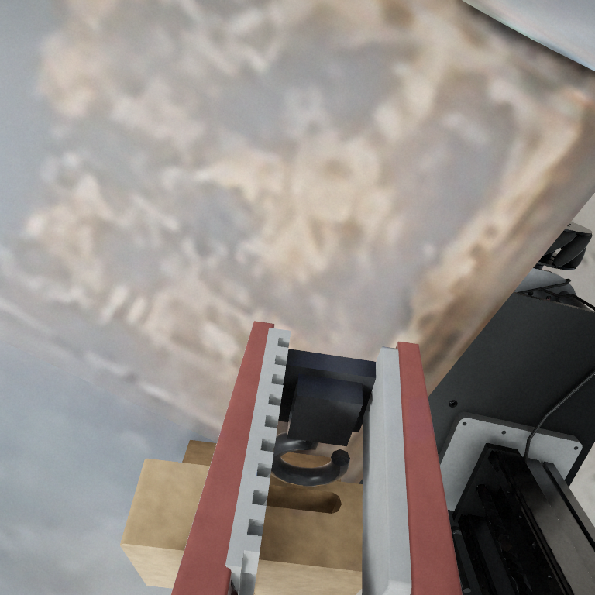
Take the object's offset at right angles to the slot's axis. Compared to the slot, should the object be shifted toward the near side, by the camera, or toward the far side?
Toward the near side, 3.3 mm.
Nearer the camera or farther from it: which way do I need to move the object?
Nearer the camera.
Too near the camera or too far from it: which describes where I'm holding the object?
Too far from it.
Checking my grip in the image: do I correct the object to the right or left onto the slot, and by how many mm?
Right, 0.9 mm
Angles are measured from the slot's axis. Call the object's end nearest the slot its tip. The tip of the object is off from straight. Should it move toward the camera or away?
away
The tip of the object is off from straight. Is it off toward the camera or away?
toward
